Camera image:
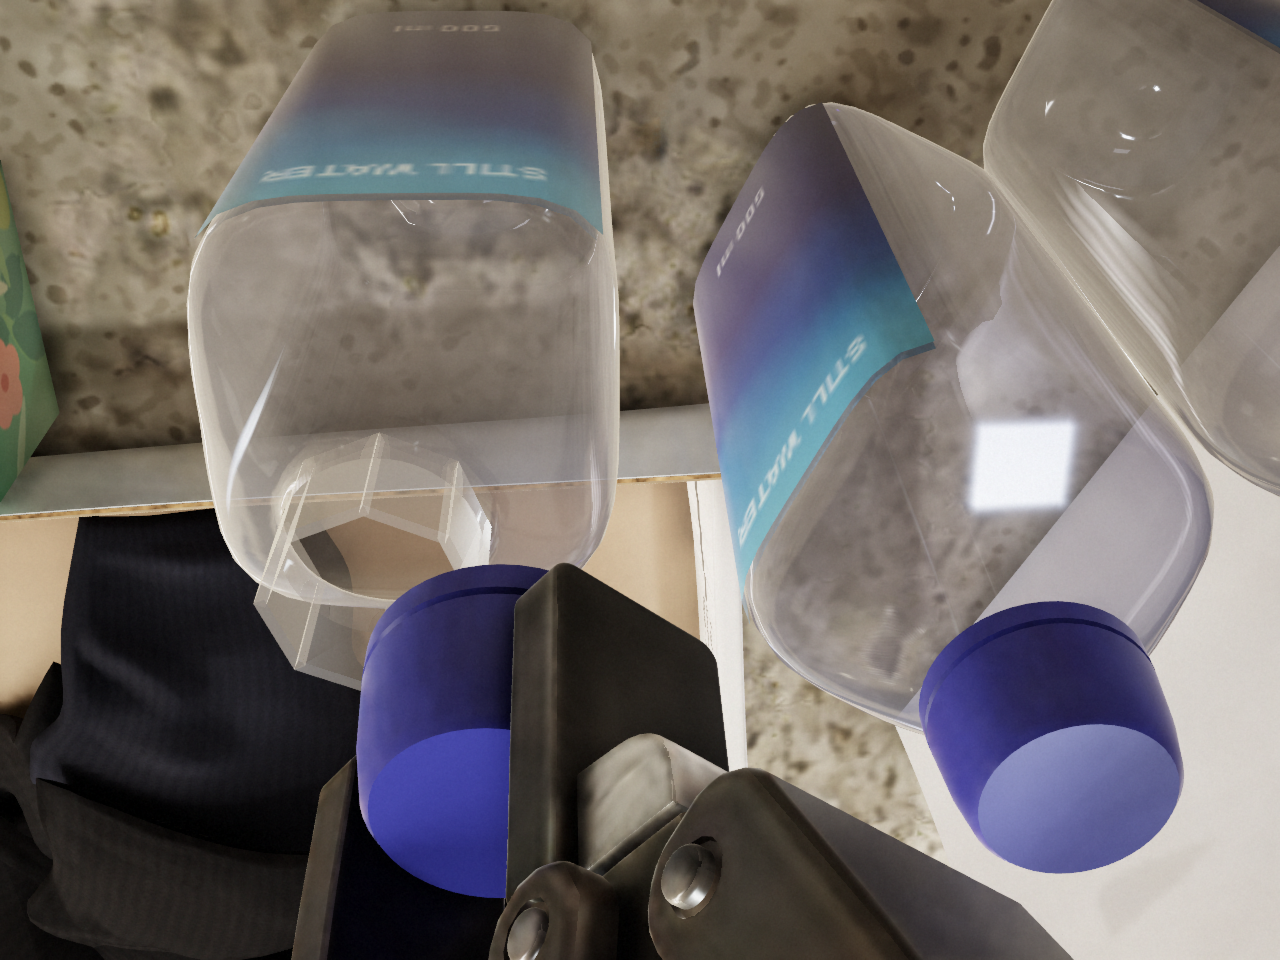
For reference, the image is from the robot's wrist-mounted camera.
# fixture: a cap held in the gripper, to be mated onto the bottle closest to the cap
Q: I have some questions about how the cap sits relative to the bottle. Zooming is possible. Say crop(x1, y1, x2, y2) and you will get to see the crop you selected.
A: crop(150, 240, 870, 960)
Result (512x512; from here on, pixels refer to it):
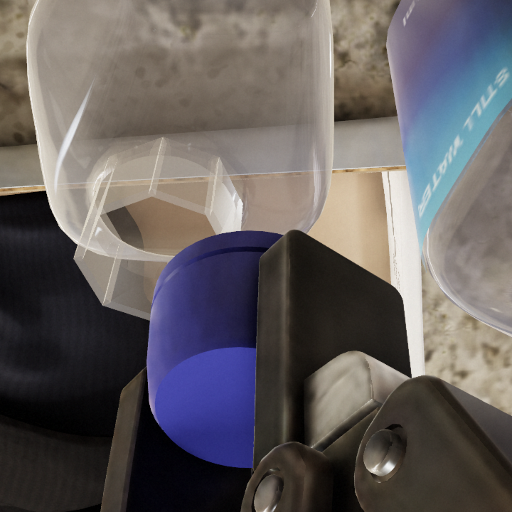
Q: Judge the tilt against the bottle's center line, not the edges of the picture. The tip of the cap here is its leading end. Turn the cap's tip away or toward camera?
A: away
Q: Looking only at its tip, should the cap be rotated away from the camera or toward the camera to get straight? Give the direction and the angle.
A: Away from the camera, 7°
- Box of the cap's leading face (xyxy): [154, 226, 354, 374]
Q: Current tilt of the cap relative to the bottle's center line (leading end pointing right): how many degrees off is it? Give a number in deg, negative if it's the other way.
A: 1
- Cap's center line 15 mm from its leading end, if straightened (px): (251, 367)
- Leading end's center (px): (255, 304)
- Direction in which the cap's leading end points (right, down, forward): [0.00, -0.59, 0.81]
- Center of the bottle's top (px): (156, 258)
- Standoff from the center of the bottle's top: 8.3 mm
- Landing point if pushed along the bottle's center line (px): (256, 274)
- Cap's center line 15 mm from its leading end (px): (247, 376)
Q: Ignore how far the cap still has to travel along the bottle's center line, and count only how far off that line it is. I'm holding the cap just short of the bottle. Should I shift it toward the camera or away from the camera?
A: I should shift it toward the camera.
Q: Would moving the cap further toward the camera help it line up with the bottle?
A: Yes
